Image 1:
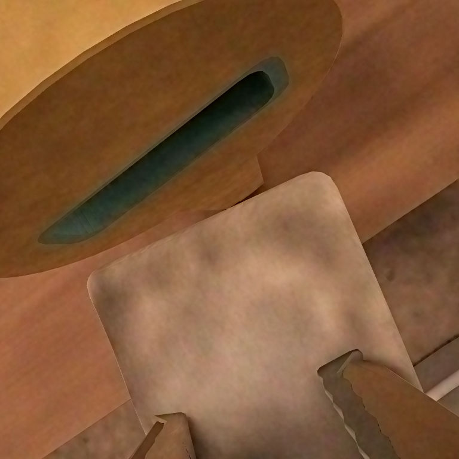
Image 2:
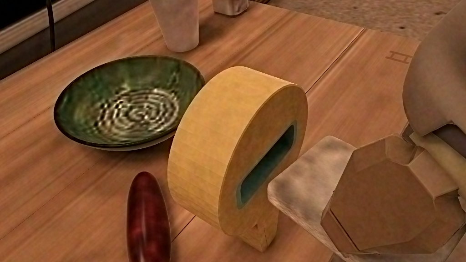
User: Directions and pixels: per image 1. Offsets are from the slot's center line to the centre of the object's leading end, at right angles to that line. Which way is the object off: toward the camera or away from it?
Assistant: Toward the camera, 10.9 mm.
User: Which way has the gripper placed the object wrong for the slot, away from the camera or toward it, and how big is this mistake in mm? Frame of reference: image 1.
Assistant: Toward the camera, 10.9 mm.
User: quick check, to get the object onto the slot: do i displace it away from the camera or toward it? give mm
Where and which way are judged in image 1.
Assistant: away from the camera, 10.9 mm
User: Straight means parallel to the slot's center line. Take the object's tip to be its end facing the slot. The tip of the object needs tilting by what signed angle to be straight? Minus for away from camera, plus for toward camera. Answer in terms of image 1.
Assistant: -4°
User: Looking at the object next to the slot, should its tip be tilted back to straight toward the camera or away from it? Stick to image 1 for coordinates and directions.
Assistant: Its tip should be tilted back away from the camera.
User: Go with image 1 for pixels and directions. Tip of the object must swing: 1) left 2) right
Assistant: 1
